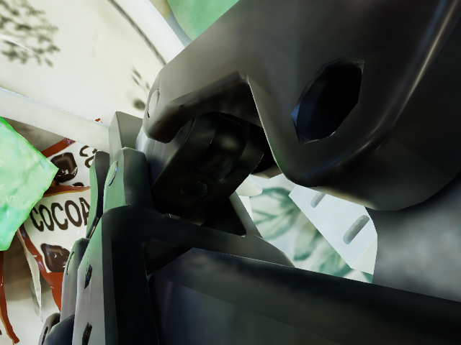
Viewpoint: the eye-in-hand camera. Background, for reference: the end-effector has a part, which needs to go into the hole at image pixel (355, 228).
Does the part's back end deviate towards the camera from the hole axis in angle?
No

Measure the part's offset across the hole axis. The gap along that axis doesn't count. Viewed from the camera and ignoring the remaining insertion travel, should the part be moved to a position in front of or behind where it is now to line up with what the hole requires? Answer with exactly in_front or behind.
in_front

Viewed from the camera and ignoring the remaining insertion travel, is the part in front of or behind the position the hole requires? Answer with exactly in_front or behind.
behind
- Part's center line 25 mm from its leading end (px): [199, 170]
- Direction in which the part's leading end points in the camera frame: [0.88, 0.32, 0.35]
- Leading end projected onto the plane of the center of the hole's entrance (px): [337, 223]
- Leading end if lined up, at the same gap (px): [277, 197]
